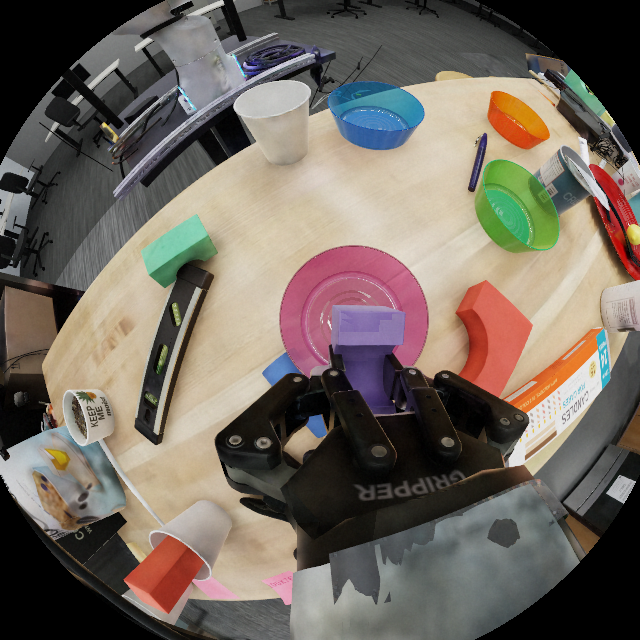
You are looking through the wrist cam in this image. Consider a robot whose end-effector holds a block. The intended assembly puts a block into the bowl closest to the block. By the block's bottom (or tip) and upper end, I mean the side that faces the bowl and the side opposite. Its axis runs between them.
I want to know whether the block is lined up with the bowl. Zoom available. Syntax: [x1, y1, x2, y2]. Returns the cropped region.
[110, 180, 490, 560]
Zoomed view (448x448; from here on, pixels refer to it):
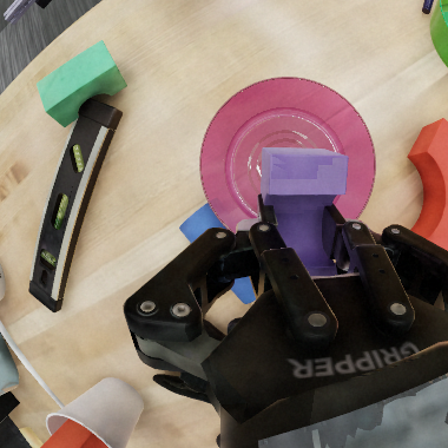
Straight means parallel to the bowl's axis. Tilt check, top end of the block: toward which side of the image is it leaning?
Right
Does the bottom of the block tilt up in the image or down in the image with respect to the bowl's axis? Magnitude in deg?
up, 13°
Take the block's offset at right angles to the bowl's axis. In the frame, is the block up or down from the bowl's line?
It's down from the line in the frame.
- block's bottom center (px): (290, 210)
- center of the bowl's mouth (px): (289, 162)
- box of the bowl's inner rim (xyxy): [201, 78, 374, 251]
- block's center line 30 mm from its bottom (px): (301, 227)
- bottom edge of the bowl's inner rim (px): (289, 251)
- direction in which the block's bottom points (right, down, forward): [-0.05, -0.14, 0.99]
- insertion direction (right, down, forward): [0.09, 0.09, 0.99]
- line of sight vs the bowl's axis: 7°
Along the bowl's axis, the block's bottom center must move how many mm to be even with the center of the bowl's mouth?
Hard to tell from nearly end-on: roughly 7 to 27 mm. A side view would settle it.
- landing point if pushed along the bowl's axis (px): (289, 209)
